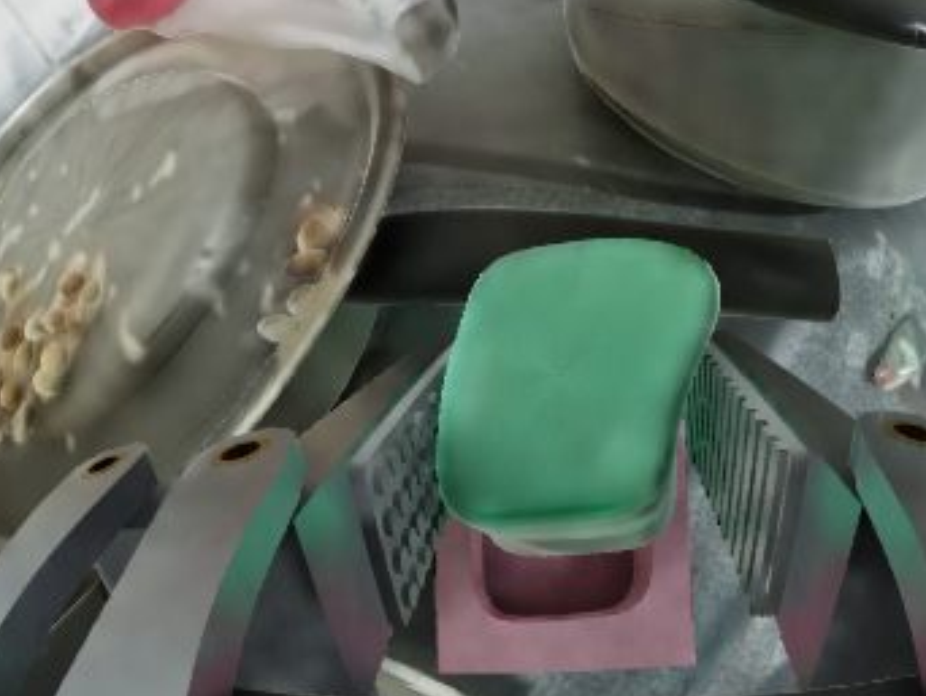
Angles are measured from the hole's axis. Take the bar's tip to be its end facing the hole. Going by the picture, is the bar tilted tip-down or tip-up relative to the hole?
tip-up
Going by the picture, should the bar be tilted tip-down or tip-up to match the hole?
tip-down
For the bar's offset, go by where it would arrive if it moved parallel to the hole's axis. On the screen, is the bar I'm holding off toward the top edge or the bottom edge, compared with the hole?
top
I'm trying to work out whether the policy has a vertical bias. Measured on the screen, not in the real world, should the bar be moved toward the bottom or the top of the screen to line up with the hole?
Bottom
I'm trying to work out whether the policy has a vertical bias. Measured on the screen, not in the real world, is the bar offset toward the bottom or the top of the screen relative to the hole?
Top
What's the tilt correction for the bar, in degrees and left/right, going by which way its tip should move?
5° left
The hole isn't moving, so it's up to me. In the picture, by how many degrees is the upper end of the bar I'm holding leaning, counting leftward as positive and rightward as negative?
5°
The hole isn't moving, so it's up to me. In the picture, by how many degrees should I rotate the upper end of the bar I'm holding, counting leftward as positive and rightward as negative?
-5°
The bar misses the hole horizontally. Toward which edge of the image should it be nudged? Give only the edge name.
left
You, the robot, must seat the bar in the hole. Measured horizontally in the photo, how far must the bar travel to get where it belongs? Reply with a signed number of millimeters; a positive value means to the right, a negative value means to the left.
-2.5 mm
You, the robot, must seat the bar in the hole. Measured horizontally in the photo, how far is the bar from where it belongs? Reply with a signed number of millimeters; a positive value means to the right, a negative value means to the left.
+2.5 mm
